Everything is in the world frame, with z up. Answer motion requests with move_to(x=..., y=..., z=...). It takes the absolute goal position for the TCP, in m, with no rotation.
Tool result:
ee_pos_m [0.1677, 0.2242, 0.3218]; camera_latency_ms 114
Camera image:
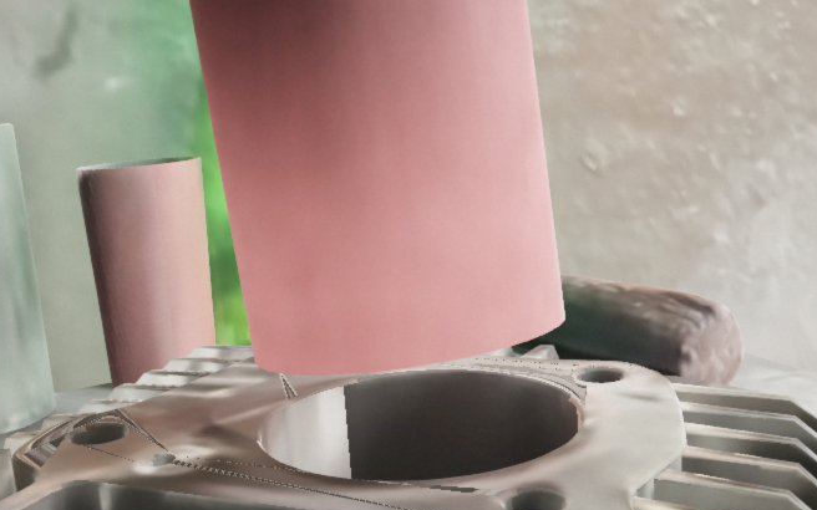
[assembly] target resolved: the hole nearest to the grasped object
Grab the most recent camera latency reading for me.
114 ms
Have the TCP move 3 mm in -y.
move_to(x=0.1677, y=0.2212, z=0.3218)
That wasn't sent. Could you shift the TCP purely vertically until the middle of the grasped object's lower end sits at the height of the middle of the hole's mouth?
move_to(x=0.1677, y=0.2242, z=0.3094)
